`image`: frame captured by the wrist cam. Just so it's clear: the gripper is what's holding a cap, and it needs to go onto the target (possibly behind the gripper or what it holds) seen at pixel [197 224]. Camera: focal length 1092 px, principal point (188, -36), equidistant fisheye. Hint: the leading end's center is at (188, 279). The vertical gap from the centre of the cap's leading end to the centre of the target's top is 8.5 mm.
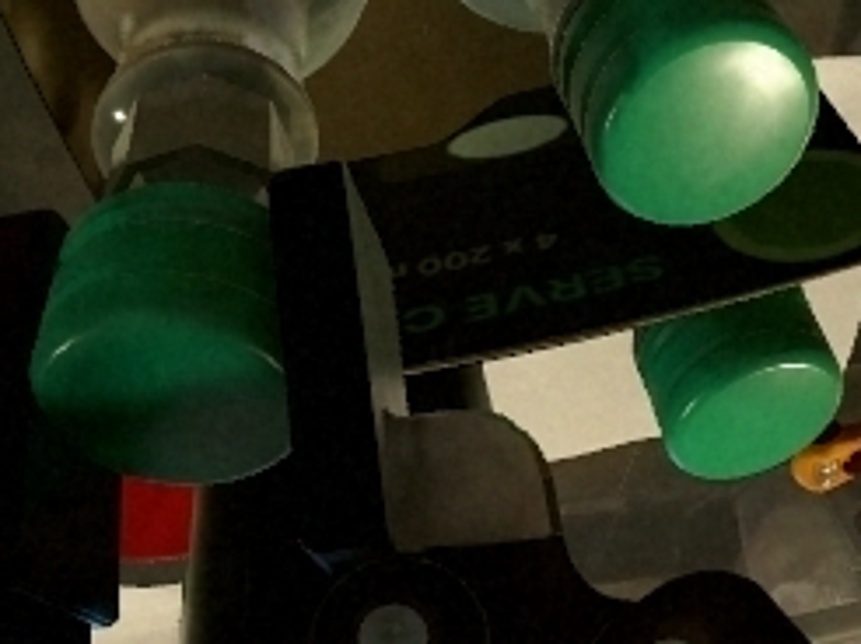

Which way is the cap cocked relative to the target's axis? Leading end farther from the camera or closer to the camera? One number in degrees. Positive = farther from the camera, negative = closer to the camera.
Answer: -3
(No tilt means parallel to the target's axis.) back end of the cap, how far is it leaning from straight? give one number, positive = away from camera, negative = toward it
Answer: +3°
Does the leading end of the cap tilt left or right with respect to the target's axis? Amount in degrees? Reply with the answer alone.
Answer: right, 2 degrees
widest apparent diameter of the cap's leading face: 262 px
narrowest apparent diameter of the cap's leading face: 183 px
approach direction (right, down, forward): [0.06, -0.43, 0.90]
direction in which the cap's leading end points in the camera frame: [0.09, -0.47, 0.88]
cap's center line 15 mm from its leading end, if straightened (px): (177, 393)
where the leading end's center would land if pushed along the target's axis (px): (193, 225)
